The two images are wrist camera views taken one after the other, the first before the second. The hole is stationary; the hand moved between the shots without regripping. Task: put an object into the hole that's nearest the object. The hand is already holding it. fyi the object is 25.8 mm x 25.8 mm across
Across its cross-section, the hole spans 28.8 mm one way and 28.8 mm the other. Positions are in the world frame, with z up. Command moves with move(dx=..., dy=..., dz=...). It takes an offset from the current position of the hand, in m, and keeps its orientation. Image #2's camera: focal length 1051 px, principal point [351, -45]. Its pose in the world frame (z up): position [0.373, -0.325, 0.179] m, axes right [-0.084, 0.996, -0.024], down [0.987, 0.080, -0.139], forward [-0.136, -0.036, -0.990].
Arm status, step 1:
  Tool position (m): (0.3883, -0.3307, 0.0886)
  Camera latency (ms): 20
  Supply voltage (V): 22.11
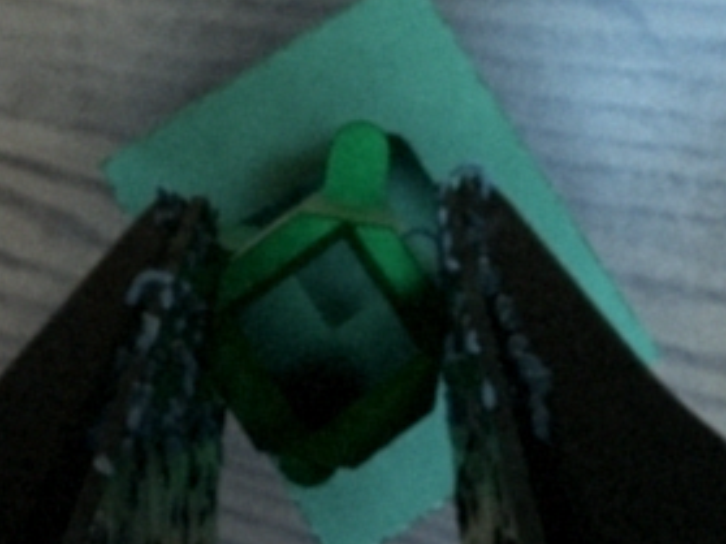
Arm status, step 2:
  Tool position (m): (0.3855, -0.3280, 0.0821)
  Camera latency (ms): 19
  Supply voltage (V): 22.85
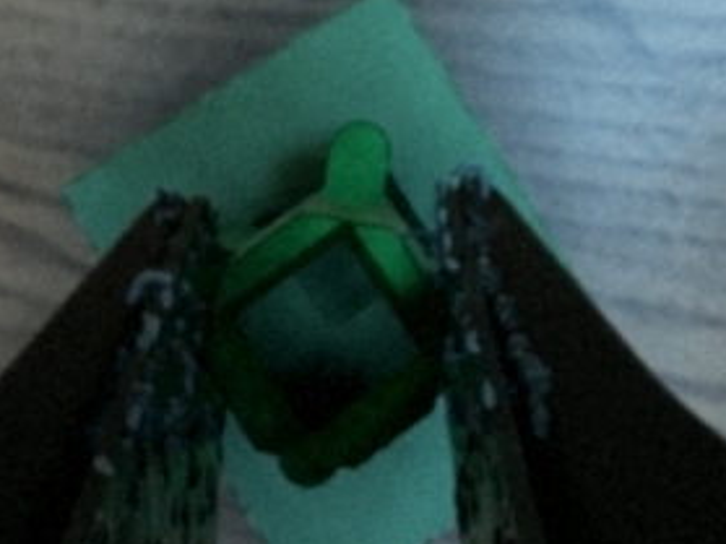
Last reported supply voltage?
22.85 V
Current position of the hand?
(0.3855, -0.3280, 0.0821)
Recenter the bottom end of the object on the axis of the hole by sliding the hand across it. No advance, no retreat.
move(dx=0.0055, dy=-0.0004, dz=0.0000)
